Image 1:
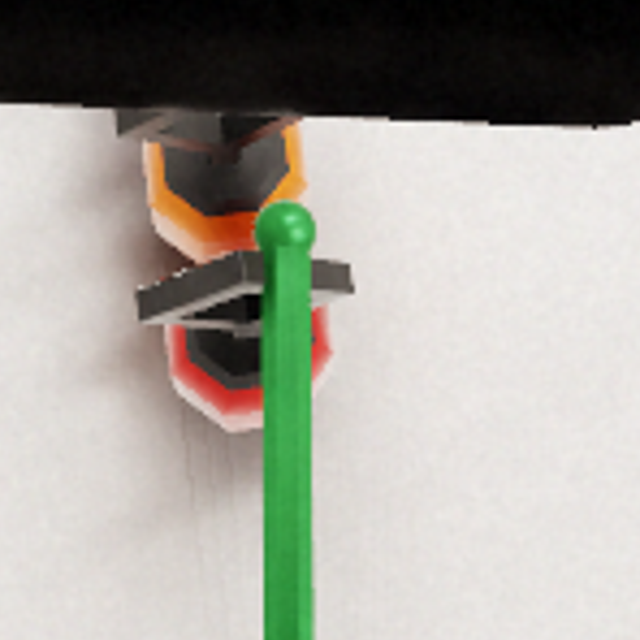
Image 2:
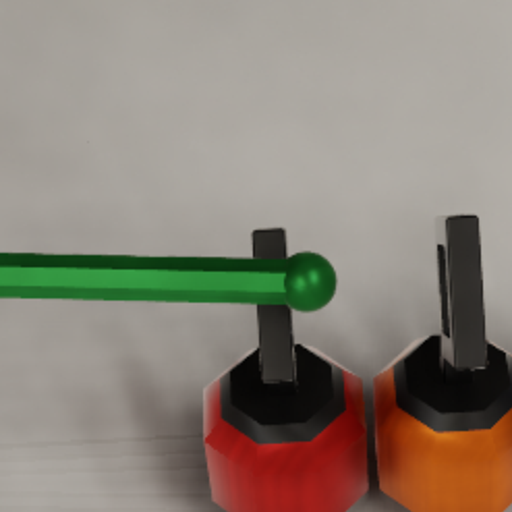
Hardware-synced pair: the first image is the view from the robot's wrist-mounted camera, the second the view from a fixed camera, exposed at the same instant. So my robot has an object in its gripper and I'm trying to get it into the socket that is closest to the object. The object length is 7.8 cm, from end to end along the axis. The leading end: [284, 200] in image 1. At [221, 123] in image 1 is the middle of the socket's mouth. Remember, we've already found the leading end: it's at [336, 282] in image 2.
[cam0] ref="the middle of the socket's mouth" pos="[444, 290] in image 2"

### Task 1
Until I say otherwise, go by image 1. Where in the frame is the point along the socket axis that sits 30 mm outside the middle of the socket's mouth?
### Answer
[267, 452]

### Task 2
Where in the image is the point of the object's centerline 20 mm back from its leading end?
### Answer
[287, 437]

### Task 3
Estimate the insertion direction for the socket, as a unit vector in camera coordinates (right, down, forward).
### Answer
[-0.14, -0.93, 0.33]

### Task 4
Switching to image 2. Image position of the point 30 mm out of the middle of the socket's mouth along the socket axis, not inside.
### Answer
[121, 312]

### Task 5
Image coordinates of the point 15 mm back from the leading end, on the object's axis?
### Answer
[168, 278]

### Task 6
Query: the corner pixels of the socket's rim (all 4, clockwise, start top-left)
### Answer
[437, 244], [445, 246], [450, 339], [443, 332]

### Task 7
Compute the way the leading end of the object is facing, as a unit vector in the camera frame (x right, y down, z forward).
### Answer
[0.99, 0.03, -0.11]

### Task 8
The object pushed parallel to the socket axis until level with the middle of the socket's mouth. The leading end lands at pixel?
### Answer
[450, 275]

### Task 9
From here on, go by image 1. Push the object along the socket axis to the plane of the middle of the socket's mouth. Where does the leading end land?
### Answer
[268, 90]

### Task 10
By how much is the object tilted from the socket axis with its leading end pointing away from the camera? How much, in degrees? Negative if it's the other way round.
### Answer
0

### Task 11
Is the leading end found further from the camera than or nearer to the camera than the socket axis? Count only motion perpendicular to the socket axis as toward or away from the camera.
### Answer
Nearer

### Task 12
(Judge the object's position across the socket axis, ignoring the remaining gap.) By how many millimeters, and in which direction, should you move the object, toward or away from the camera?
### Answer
6.7 mm away from the camera

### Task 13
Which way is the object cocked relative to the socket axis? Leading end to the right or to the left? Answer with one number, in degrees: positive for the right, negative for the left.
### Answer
8

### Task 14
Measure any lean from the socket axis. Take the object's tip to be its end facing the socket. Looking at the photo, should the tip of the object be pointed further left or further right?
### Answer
It should be pointed further left.
